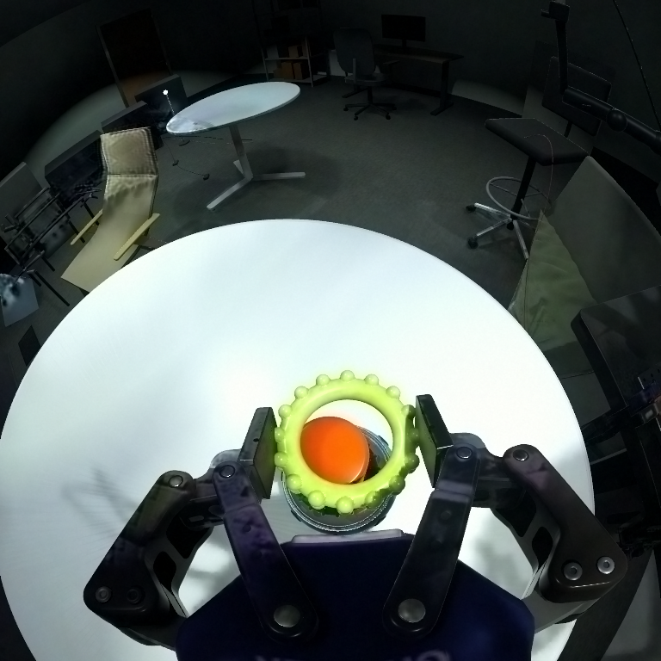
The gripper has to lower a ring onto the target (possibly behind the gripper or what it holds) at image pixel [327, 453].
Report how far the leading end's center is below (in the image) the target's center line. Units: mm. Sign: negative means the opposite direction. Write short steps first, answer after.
Leading end at [346, 444], target at [327, 453]
Gap along the axis ≈ 5.6 mm
Pushed straight on, it lands at [347, 447]
Its miss has a component of 5.9 px toward the top of the picture
Scale that way ≈ 1.99 px/mm
Offset = 5.9 / 1.99 = 3.0 mm
So: -3.0
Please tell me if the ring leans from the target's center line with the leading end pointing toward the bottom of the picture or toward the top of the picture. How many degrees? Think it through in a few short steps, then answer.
Leading end at [346, 444]
10 mm back along its center line: [346, 438]
If it were straight, that would be at [346, 440]
The difference has a component of 2.0 px toward the top of the picture
At about 2.18 px/mm, that's 2.0 / 2.18 = 0.9 mm
Its top leans asin(0.9 / 10) = 5° that way, so its leading end points toward the bottom of the picture
So: Down, 5°
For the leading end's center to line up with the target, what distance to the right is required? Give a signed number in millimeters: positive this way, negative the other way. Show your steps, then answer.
Leading end at [346, 444], target at [327, 453]
Gap along the axis ≈ 5.6 mm
Pushed straight on, it lands at [347, 447]
Its miss has a component of 19.8 px to the right
Scale that way ≈ 2.07 px/mm
Offset = 19.8 / 2.07 = 9.6 mm
So: -9.6
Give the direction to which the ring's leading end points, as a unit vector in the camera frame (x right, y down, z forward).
[0.08, 0.60, 0.80]
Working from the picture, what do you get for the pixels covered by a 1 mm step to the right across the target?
2.1
